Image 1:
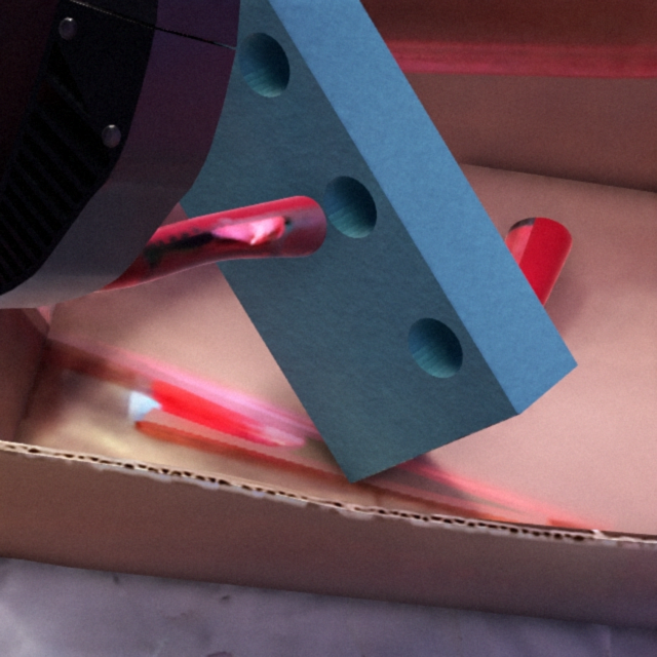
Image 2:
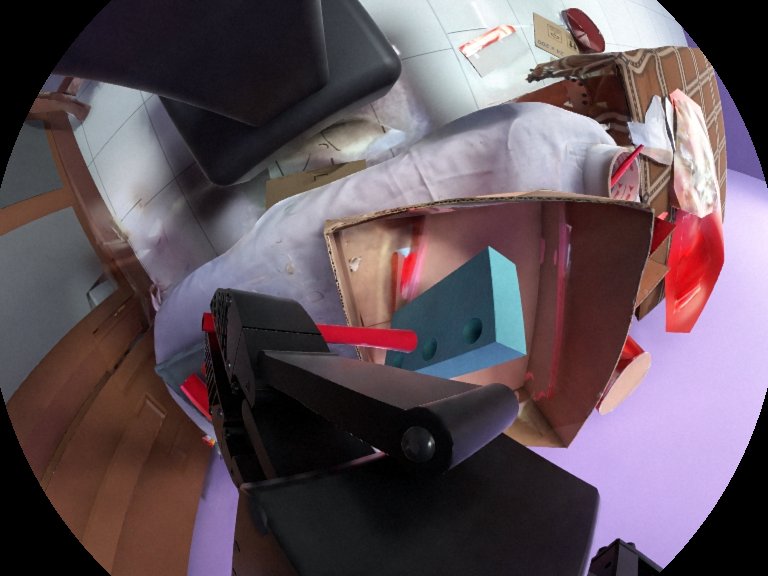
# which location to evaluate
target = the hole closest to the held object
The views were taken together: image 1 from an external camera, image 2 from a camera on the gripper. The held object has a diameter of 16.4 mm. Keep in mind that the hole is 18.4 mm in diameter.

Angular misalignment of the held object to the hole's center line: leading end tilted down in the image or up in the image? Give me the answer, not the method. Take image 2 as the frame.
up
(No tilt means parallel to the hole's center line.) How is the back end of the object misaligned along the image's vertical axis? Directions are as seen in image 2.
Tilted down
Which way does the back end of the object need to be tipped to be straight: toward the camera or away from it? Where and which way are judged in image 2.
The back end needs to be tipped away from the camera.
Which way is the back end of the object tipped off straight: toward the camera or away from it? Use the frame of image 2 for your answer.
The back end is tipped toward the camera.
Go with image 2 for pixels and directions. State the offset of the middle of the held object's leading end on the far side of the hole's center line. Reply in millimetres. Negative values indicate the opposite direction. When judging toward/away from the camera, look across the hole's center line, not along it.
-2.1
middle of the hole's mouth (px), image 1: (349, 207)
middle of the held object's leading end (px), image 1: (300, 226)
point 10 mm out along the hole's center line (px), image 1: (327, 220)
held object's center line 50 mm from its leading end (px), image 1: (199, 239)
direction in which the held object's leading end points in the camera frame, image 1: [0.46, -0.12, 0.88]
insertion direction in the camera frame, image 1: [0.61, -0.41, 0.68]
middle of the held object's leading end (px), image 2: (409, 341)
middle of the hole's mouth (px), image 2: (429, 349)
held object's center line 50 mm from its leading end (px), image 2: (351, 337)
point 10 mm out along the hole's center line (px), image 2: (419, 345)
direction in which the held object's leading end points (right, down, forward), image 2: [0.76, 0.17, 0.62]
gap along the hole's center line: 20.4 mm
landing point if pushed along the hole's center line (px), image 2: (431, 349)
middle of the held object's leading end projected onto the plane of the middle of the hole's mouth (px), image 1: (347, 199)
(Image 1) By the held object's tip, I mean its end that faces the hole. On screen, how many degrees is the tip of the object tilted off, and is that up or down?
11°, down
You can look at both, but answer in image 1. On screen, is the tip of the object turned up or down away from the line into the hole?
down
